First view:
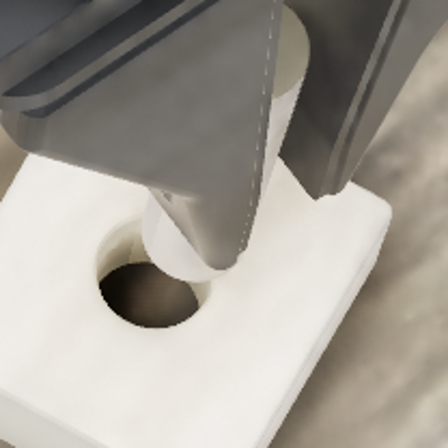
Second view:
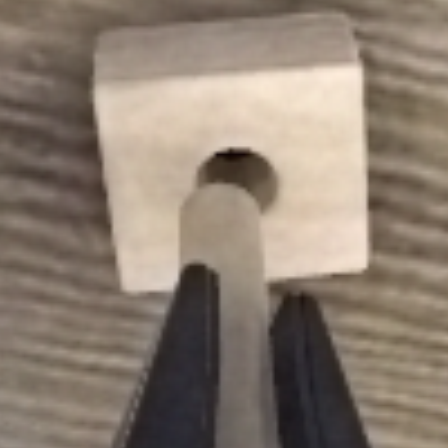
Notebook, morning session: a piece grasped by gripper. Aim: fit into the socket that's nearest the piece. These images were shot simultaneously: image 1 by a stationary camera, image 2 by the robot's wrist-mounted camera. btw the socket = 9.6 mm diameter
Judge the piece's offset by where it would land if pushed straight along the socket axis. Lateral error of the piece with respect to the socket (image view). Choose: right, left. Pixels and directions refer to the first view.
Right

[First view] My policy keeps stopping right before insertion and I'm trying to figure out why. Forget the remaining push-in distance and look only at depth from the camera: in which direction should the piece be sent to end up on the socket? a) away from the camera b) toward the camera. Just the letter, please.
b
